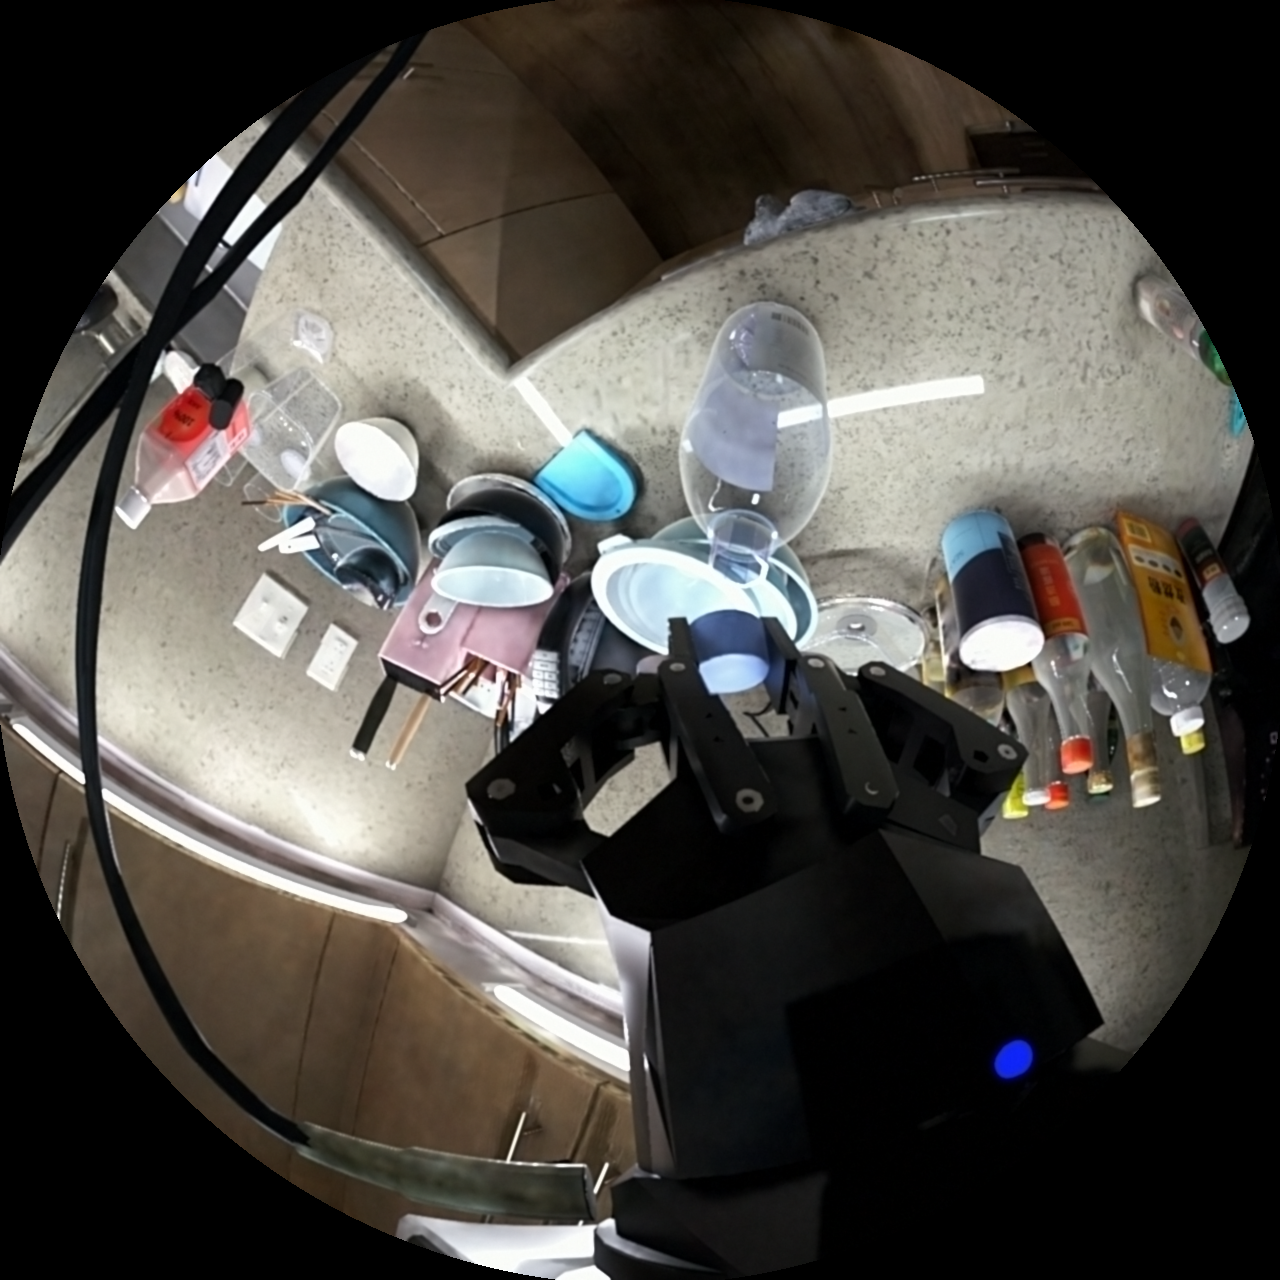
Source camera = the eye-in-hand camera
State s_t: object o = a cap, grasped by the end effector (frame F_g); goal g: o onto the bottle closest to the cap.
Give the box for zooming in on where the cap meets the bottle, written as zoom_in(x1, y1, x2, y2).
zoom_in(620, 520, 800, 700)
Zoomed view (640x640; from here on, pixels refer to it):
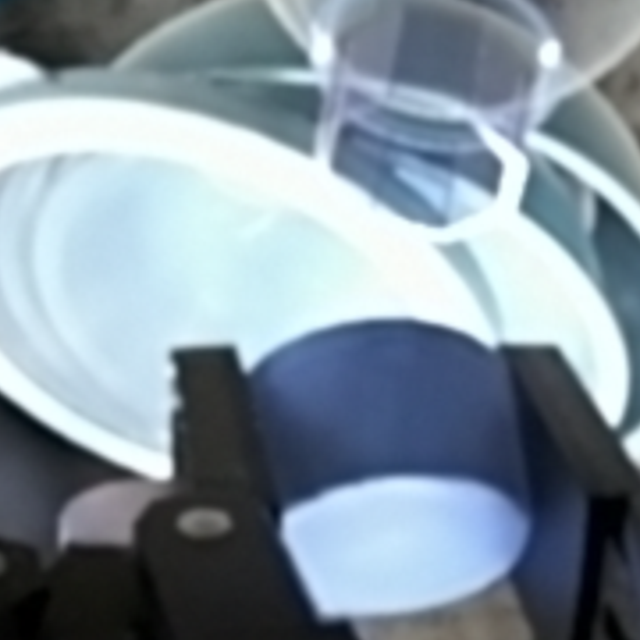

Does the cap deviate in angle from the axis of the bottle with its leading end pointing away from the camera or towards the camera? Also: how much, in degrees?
3° away

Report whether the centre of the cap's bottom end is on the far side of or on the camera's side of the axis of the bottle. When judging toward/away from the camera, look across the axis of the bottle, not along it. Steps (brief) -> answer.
Leading end at [371, 400], bottle at [416, 170]
Gap along the axis ≈ 25.8 mm
Pushed straight on, it lands at [407, 215]
Its miss has a component of 45.6 px away from the camera
Scale that way ≈ 5.59 px/mm
Offset = 45.6 / 5.59 = 8.2 mm
Answer: far side

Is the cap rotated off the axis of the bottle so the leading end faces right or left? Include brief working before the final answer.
Leading end at [371, 400]
10 mm back along its center line: [381, 479]
If it were straight, that would be at [355, 480]
The difference has a component of 25.7 px right
At about 9.6 px/mm, that's 25.7 / 9.6 = 2.7 mm
Its back end leans asin(2.7 / 10) = 16° that way, so its leading end points left
Answer: left
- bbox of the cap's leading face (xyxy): [232, 313, 509, 474]
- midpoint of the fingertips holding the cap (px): [361, 425]
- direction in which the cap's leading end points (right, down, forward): [0.00, -0.83, 0.56]
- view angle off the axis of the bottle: 49°
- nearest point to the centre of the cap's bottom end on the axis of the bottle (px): [381, 359]
